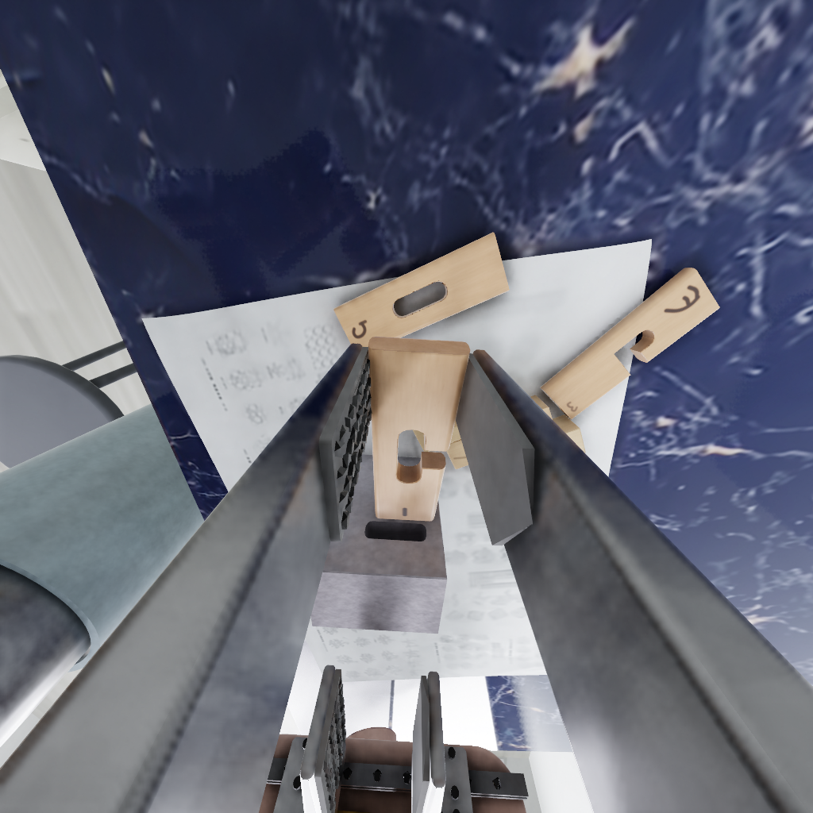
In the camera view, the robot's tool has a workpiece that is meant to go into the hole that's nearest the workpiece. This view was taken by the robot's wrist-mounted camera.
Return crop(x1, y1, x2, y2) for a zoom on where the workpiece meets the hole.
crop(200, 220, 560, 580)
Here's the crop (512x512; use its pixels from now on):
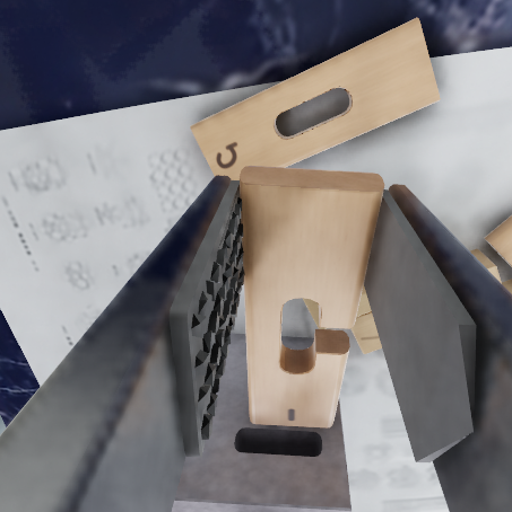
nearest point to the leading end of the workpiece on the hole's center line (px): (279, 417)
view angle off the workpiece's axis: 30°
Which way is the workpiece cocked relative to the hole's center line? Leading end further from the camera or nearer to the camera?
further
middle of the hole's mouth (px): (278, 441)
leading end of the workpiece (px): (291, 414)
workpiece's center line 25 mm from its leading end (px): (295, 371)
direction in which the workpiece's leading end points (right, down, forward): [-0.05, 0.77, 0.63]
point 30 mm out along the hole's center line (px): (282, 374)
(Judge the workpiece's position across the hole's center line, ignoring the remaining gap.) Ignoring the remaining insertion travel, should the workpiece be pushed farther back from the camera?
No.
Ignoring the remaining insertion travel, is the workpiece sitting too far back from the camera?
Yes.
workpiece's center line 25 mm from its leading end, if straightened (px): (295, 355)
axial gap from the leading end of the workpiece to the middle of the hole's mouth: 11 mm
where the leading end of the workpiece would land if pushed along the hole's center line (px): (290, 438)
